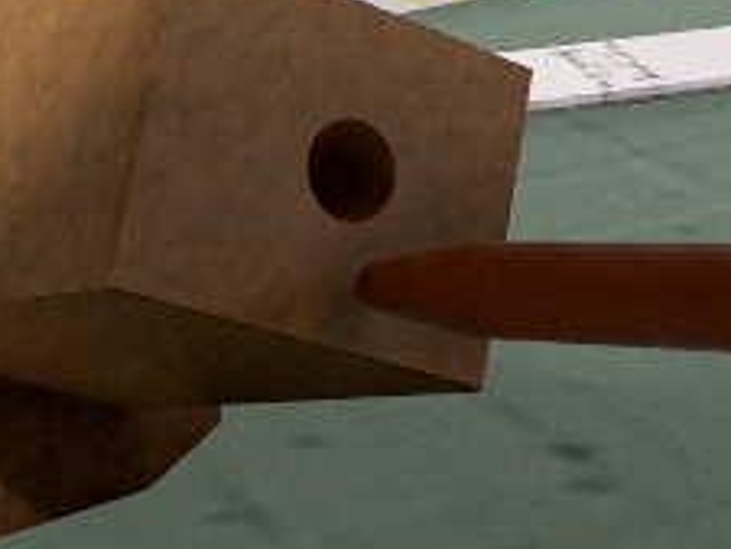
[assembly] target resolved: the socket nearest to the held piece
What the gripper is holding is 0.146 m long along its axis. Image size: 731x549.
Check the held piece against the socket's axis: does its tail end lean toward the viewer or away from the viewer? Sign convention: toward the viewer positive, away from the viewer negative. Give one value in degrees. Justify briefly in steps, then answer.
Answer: If it were straight, the held piece would be seen about 37° from end-on
It's seen about 36° from end-on
Its tail end leans 37 - 36 = 1° toward the viewer, so its leading end points away from the viewer
=> 1
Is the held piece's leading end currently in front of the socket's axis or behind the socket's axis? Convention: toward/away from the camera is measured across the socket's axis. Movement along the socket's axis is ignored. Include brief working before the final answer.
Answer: Leading end at (376, 286), socket at (351, 170)
Gap along the axis ≈ 2.3 mm
Pushed straight in, it lands at (356, 288)
Its miss has a component of 9.6 px toward the viewer
Scale that way ≈ 11.29 px/mm
Offset = 9.6 / 11.29 = 0.9 mm
=> In front
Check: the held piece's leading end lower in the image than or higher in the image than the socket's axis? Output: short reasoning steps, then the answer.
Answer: Leading end at (376, 286), socket at (351, 170)
Gap along the axis ≈ 2.3 mm
Pushed straight in, it lands at (356, 288)
Its miss has a component of 117.7 px toward the bottom of the picture
Scale that way ≈ 13.88 px/mm
Offset = 117.7 / 13.88 = 8.5 mm
=> Lower
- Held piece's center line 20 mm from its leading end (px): (557, 290)
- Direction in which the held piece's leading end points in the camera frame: [-0.72, 0.05, 0.69]
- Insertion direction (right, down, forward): [-0.74, 0.13, 0.66]
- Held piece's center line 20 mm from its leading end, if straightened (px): (563, 267)
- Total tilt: 5°
